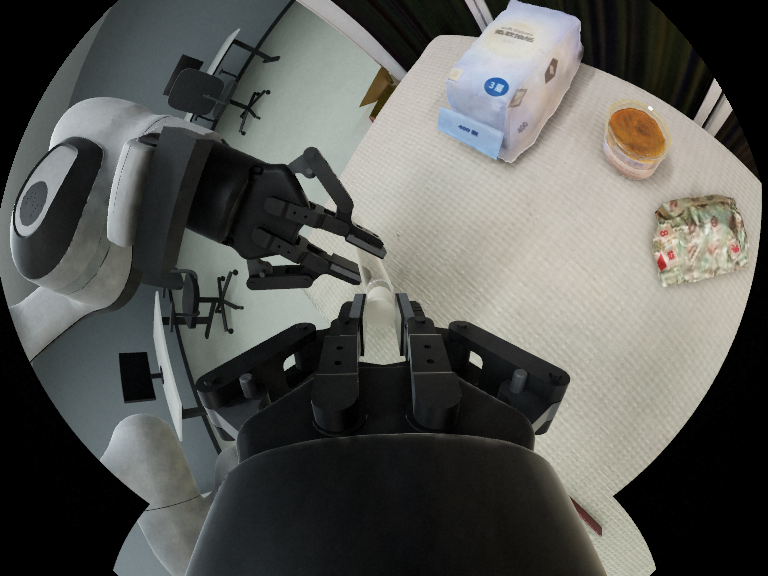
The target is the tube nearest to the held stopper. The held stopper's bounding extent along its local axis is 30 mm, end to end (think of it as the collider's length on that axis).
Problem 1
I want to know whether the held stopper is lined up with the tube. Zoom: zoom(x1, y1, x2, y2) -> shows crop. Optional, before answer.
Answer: zoom(320, 250, 420, 350)
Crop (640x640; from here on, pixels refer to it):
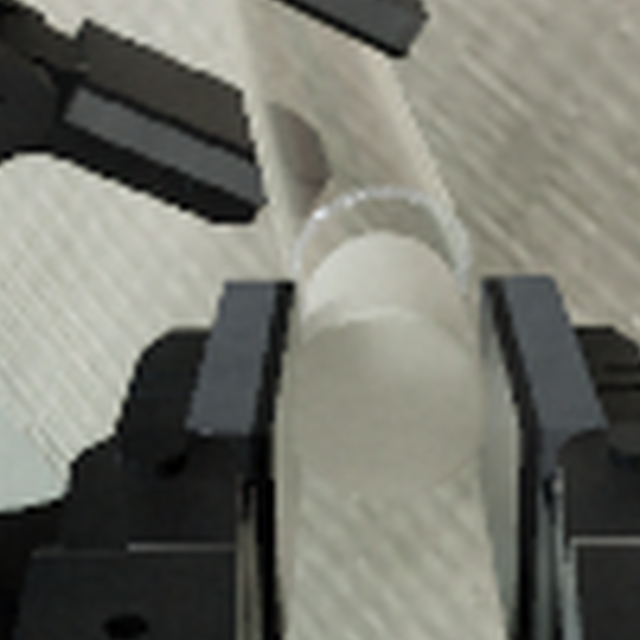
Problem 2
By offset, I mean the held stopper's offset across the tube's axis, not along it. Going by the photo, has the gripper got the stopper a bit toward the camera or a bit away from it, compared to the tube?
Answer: A bit away from the camera, 1.4 mm.
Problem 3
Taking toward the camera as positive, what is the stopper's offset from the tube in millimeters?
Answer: -1.4 mm
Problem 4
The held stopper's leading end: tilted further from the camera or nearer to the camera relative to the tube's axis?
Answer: further
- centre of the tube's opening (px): (380, 271)
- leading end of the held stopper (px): (383, 302)
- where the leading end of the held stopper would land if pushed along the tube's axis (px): (377, 284)
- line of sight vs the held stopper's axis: 19 degrees
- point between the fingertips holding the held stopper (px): (391, 403)
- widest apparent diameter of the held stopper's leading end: 152 px
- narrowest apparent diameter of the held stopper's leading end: 142 px
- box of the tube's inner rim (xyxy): [300, 200, 459, 340]
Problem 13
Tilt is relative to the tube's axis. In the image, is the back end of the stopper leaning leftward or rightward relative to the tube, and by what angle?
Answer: Leftward, 5°
